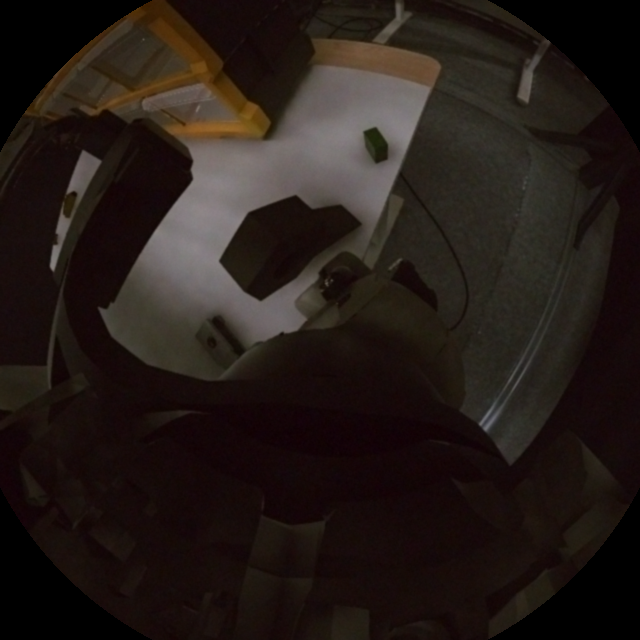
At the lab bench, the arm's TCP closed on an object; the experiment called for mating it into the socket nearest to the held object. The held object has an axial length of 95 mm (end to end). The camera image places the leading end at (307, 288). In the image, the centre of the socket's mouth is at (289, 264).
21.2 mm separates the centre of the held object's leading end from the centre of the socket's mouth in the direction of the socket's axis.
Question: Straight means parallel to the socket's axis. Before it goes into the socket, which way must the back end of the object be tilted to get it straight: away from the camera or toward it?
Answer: The back end must be tilted 13° toward the camera.

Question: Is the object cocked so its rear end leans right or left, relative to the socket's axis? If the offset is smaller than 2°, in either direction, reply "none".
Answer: none

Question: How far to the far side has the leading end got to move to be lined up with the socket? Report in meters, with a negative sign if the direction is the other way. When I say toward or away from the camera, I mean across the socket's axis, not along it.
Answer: 0.0027

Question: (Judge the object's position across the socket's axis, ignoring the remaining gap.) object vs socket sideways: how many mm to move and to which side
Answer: 2.4 mm, right

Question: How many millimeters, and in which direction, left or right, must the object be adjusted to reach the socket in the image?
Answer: 2.4 mm, right
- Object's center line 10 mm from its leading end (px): (318, 300)
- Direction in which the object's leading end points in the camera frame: [-0.68, -0.72, -0.14]
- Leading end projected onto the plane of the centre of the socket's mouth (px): (286, 266)
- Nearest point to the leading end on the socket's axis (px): (310, 286)
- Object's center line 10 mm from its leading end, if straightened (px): (317, 300)
